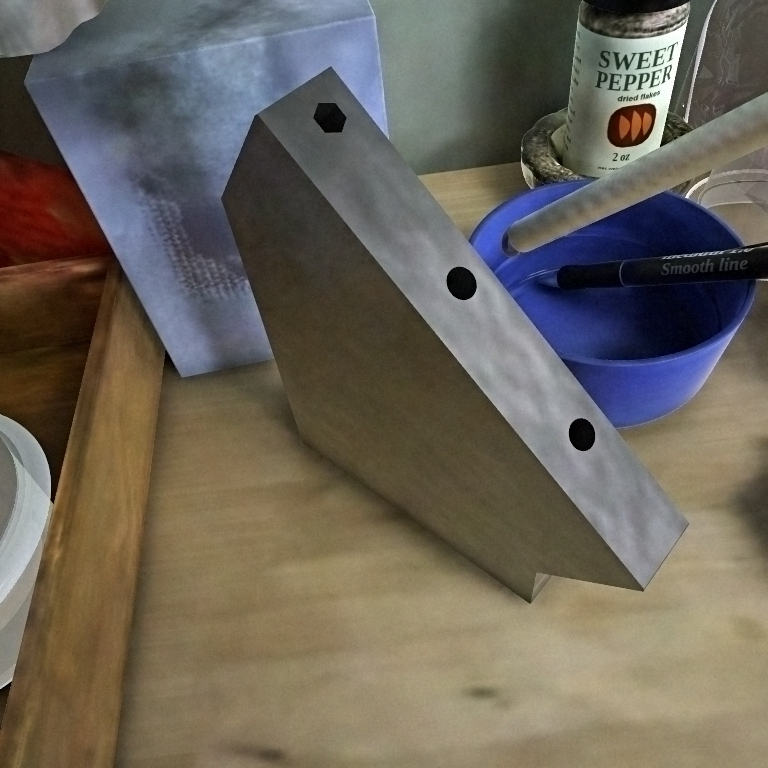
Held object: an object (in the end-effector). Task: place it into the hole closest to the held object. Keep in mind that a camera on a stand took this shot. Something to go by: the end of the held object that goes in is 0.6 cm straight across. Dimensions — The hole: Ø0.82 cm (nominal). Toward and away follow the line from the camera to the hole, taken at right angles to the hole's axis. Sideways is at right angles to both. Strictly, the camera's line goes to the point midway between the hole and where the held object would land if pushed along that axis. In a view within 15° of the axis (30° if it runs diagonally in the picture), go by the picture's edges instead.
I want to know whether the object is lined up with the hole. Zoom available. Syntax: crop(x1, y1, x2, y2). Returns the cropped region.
crop(360, 140, 640, 420)
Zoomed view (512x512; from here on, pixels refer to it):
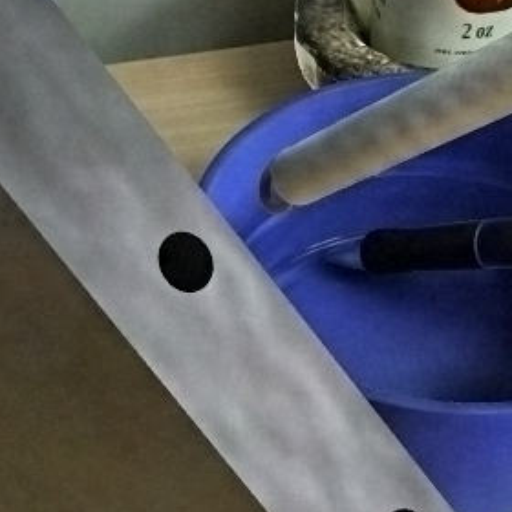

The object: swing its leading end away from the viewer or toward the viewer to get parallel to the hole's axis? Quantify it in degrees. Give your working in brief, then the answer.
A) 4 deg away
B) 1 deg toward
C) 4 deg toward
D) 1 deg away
If it were straight, the object would be seen about 39° from end-on
It's seen about 43° from end-on
Its tail end leans 43 - 39 = 4° away from the viewer, so its leading end points toward the viewer
Answer: A

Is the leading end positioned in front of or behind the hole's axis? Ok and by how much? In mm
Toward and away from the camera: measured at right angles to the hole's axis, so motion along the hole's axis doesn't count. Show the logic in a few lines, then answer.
Leading end at [260, 193], hole at [186, 262]
Gap along the axis ≈ 29.3 mm
Pushed straight in, it lands at [133, 272]
Its miss has a component of 50.2 px toward the viewer
Scale that way ≈ 6.63 px/mm
Offset = 50.2 / 6.63 = 7.6 mm
Answer: in front, 7.6 mm

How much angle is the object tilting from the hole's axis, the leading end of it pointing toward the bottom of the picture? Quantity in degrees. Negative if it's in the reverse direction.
-4

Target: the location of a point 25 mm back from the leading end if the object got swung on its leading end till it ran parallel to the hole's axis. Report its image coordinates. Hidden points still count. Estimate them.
[420, 95]
